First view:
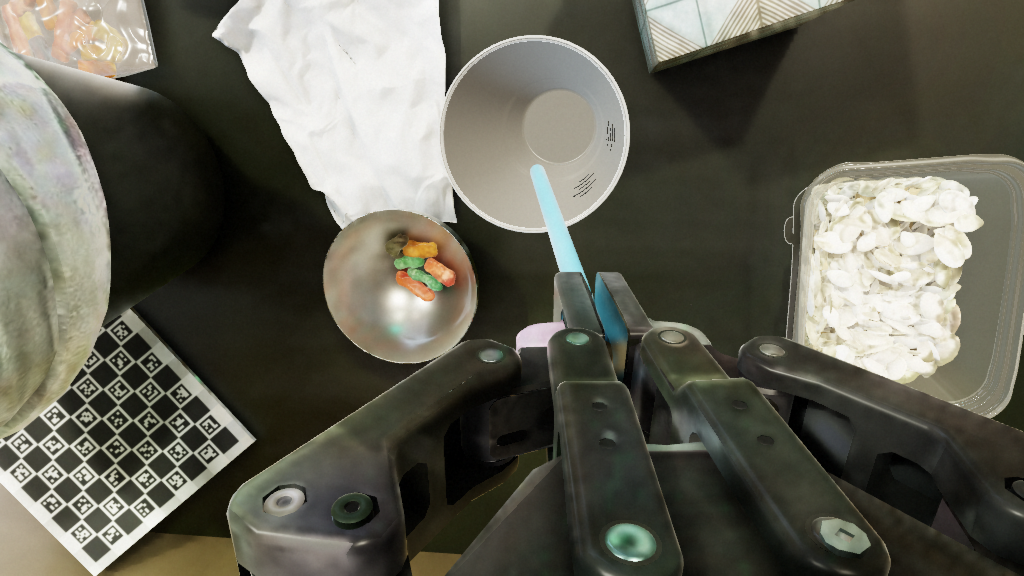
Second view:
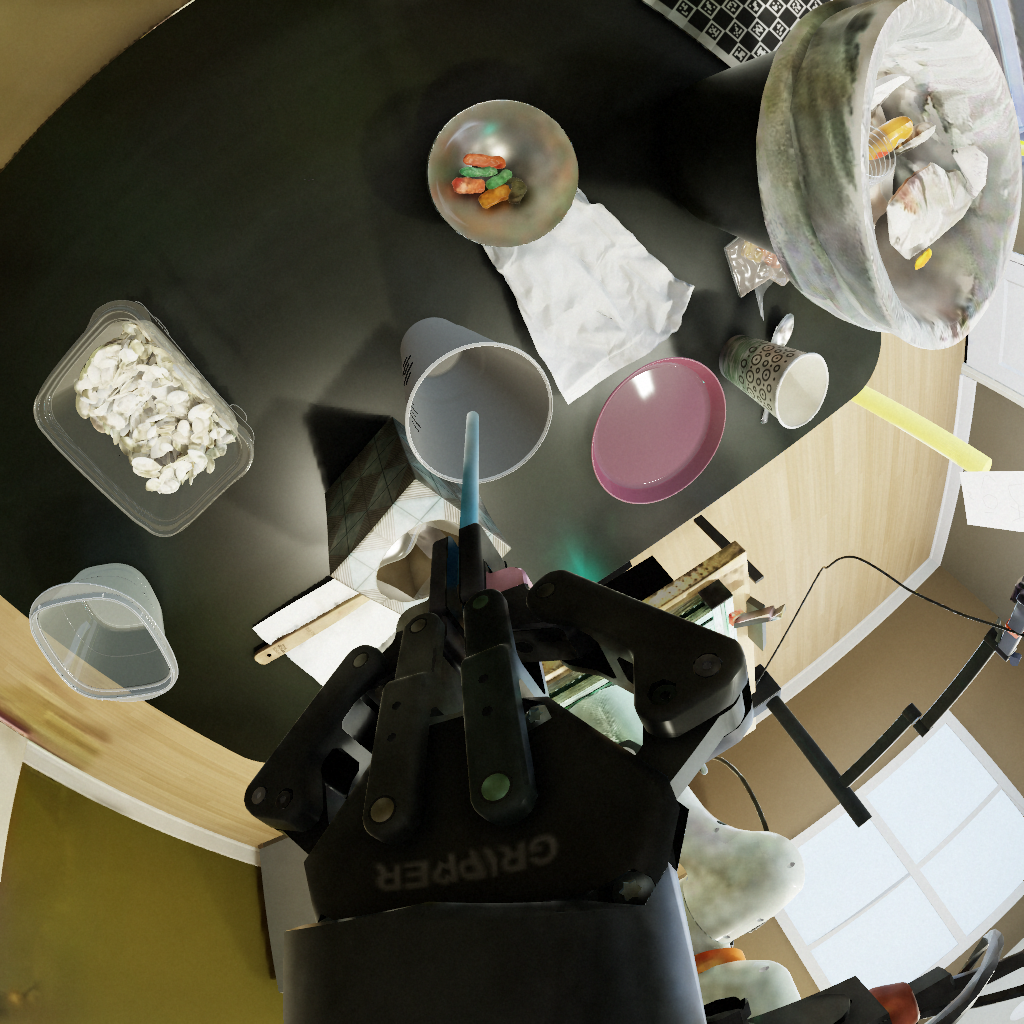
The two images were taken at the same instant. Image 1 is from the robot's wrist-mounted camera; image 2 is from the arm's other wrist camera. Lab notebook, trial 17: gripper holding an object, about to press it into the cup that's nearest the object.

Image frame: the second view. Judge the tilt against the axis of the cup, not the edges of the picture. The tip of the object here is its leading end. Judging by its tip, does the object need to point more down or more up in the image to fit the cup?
up
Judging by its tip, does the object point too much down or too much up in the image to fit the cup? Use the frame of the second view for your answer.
down
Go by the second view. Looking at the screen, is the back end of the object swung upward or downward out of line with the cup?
upward
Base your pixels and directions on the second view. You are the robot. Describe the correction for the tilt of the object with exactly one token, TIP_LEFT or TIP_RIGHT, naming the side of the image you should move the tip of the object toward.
TIP_LEFT
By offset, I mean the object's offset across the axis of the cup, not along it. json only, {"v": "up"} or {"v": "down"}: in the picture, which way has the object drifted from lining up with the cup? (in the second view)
{"v": "up"}
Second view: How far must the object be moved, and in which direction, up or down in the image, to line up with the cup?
10.8 mm down
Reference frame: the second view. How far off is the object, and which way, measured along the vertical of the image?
10.8 mm toward the top
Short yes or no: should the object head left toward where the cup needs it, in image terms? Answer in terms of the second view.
No
